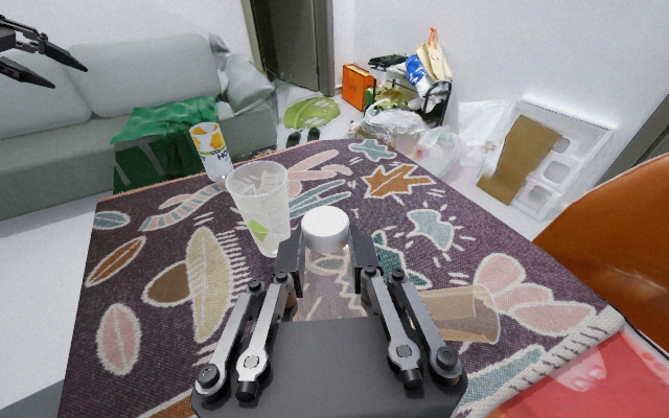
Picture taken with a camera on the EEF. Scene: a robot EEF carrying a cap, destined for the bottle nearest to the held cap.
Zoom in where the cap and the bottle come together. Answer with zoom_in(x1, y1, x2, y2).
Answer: zoom_in(270, 210, 380, 320)
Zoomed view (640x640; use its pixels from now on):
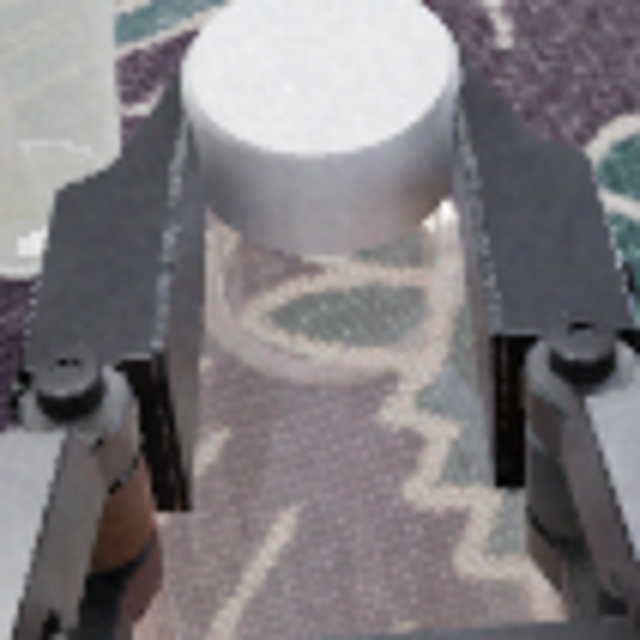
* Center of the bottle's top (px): (330, 251)
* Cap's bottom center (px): (327, 153)
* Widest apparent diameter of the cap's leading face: 265 px
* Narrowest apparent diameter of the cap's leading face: 193 px
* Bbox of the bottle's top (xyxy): [189, 145, 471, 372]
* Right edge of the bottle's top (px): (471, 241)
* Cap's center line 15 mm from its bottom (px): (320, 62)
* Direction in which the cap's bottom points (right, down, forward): [0.04, 0.76, 0.65]
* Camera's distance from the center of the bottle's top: 20.6 cm
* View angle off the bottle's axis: 37.9°
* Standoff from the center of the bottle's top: 19.5 mm
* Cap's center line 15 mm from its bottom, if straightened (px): (321, 66)
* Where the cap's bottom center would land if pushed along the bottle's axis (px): (334, 253)
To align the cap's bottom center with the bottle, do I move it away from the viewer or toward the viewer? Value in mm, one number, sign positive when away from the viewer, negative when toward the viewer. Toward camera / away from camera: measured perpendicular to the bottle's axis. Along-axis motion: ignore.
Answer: 0.3
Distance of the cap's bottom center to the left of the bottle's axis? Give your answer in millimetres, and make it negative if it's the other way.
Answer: -0.4
